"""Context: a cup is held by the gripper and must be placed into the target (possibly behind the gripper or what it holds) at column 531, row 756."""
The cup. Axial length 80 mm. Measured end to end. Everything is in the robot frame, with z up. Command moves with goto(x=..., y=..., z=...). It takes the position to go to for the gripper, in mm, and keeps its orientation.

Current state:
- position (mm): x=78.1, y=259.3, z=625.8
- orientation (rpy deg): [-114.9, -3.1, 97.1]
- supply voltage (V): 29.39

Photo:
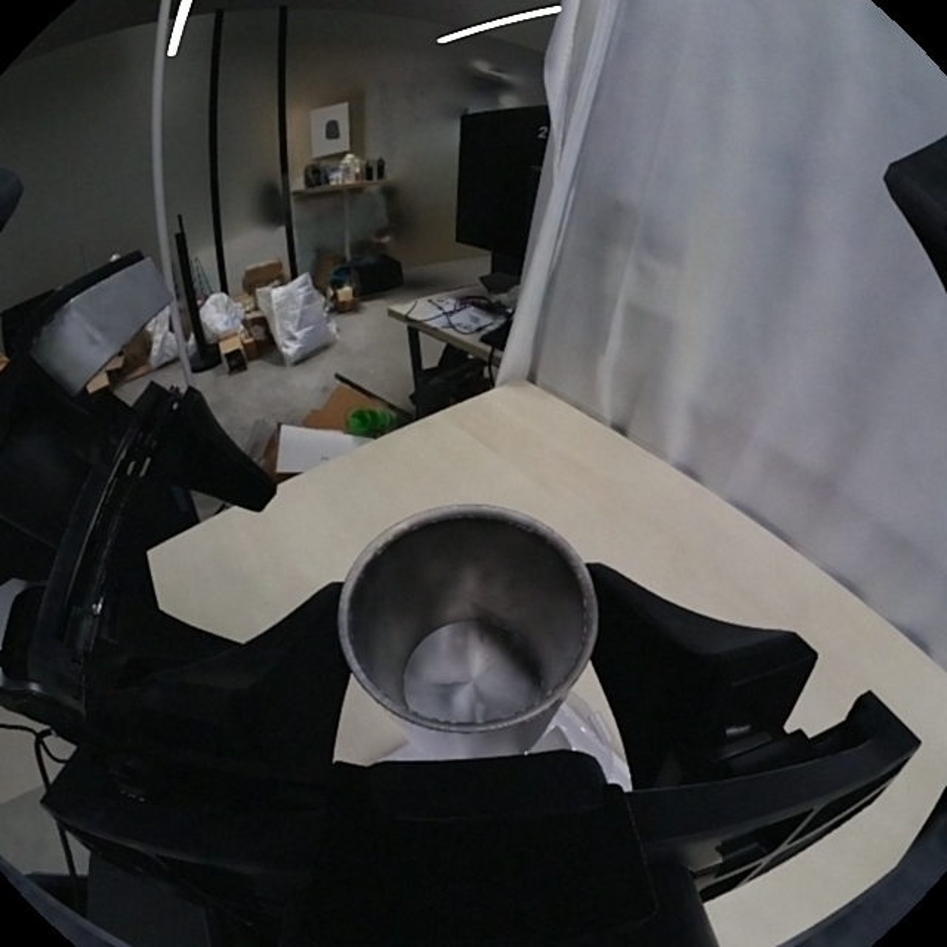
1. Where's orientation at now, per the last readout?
[-114.9, -3.1, 97.1]

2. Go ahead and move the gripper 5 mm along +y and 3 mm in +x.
goto(x=81.1, y=264.3, z=625.8)
